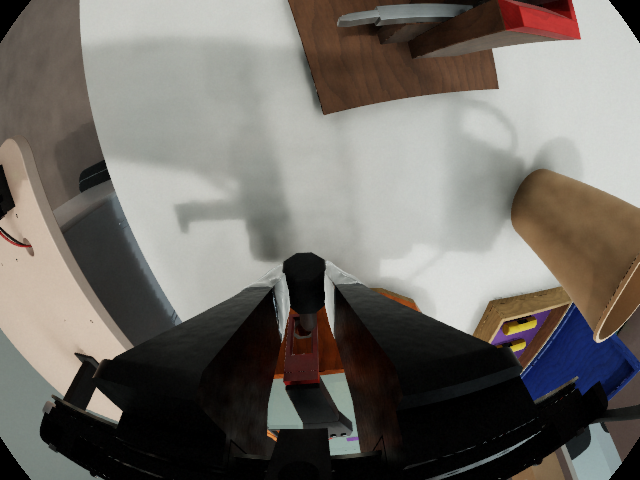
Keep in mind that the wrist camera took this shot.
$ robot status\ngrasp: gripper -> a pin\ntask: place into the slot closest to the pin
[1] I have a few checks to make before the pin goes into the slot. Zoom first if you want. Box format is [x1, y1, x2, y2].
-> [270, 270, 370, 370]
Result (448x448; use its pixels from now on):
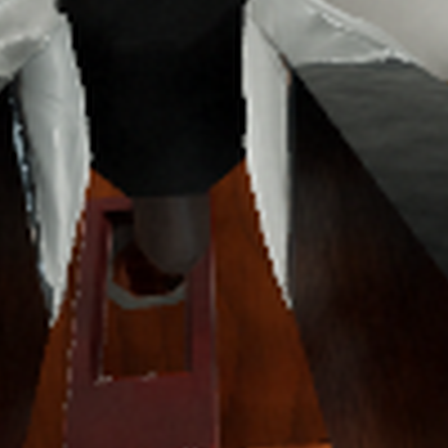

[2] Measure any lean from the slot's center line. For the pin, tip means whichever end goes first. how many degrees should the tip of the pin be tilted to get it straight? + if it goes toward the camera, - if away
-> +9°

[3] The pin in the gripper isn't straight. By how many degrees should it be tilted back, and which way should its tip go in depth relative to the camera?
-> 9°, tip toward the camera

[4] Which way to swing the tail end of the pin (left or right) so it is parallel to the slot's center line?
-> Left

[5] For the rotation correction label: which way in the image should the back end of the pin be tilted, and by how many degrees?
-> Left, 7°

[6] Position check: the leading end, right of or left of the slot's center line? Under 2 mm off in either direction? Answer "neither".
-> Right
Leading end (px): (176, 257)
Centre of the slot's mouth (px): (143, 288)
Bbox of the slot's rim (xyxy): [94, 206, 187, 378]
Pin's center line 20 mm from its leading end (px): (166, 144)
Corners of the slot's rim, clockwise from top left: (106, 217), (187, 206), (186, 368), (94, 378)
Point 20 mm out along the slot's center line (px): (99, 169)
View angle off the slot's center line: 42 degrees
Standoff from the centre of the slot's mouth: 4.0 mm
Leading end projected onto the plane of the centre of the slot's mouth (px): (183, 279)
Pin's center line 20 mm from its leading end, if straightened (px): (134, 131)
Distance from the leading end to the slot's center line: 4.8 mm
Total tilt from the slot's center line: 11 degrees
